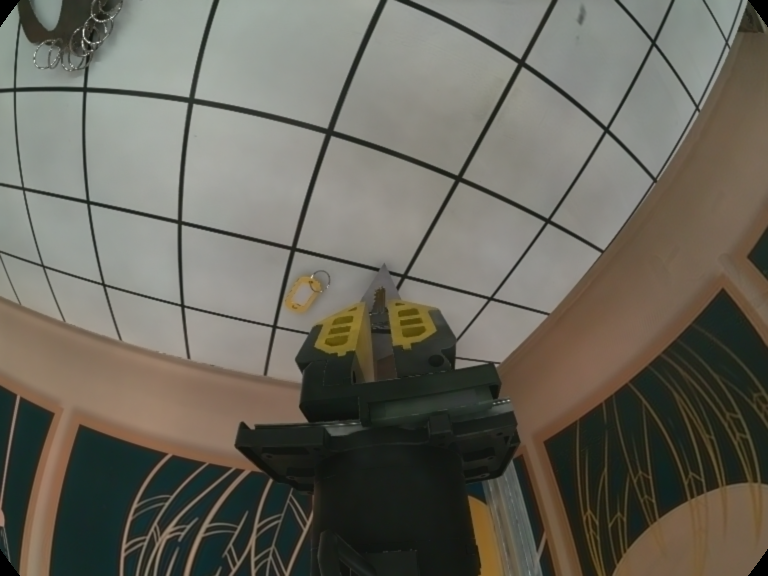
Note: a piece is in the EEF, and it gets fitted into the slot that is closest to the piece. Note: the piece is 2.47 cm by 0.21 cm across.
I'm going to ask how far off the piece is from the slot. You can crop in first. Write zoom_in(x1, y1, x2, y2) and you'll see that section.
zoom_in(330, 230, 460, 360)
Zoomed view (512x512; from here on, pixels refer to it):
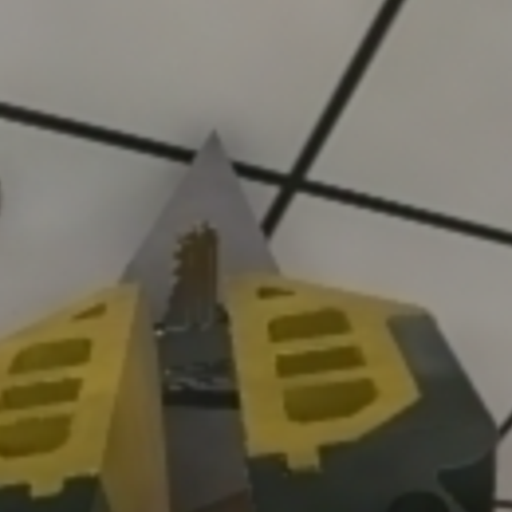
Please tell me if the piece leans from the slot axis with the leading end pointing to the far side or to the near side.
Far side
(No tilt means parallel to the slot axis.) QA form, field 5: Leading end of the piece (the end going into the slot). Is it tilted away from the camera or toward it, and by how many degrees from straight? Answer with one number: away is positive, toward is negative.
17°
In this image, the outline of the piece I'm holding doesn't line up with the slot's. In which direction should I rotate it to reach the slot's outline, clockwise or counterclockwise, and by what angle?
Clockwise, 14°.
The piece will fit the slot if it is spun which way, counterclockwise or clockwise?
clockwise
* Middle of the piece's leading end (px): (194, 382)
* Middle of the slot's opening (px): (194, 398)
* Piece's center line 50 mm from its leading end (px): (192, 232)
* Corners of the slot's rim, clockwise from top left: (118, 386), (272, 392), (271, 410), (116, 403)
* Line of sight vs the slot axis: 40°
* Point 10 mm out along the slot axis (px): (194, 359)
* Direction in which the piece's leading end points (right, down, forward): [-0.01, 0.51, 0.86]
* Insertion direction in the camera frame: [-0.01, 0.74, 0.67]
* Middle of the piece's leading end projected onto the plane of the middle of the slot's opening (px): (194, 400)
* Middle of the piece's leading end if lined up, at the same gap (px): (194, 380)
